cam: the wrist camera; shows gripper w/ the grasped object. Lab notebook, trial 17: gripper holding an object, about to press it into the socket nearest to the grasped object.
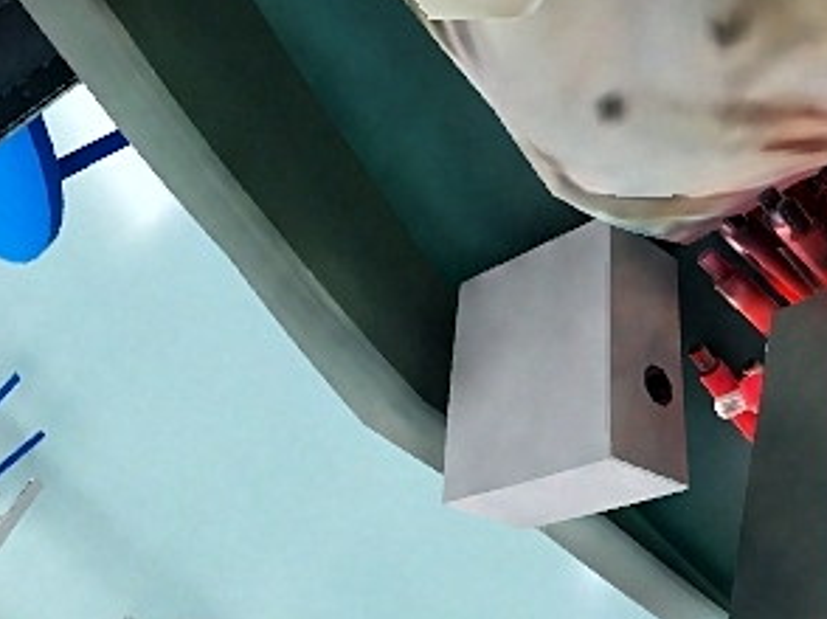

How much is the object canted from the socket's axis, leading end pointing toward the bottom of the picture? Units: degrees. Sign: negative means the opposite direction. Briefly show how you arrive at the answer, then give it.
Leading end at (718, 409)
10 mm back along its center line: (779, 383)
If it were straight, that would be at (779, 389)
The difference has a component of 5.3 px toward the top of the picture
At about 7.41 px/mm, that's 5.3 / 7.41 = 0.7 mm
Its rear end leans asin(0.7 / 10) = 4° that way, so its leading end points toward the bottom of the picture
So: 4
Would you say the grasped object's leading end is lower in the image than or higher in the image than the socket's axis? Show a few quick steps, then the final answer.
Leading end at (718, 409), socket at (658, 385)
Gap along the axis ≈ 11.3 mm
Pushed straight in, it lands at (655, 430)
Its miss has a component of 41.5 px toward the bottom of the picture
Scale that way ≈ 6.8 px/mm
Offset = 41.5 / 6.8 = 6.1 mm
So: lower
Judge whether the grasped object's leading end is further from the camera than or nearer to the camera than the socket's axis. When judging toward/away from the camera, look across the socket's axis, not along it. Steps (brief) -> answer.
Leading end at (718, 409), socket at (658, 385)
Gap along the axis ≈ 11.3 mm
Pushed straight in, it lands at (655, 430)
Its miss has a component of 18.3 px nearer to the camera
Scale that way ≈ 3.86 px/mm
Offset = 18.3 / 3.86 = 4.7 mm
So: nearer
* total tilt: 6 degrees
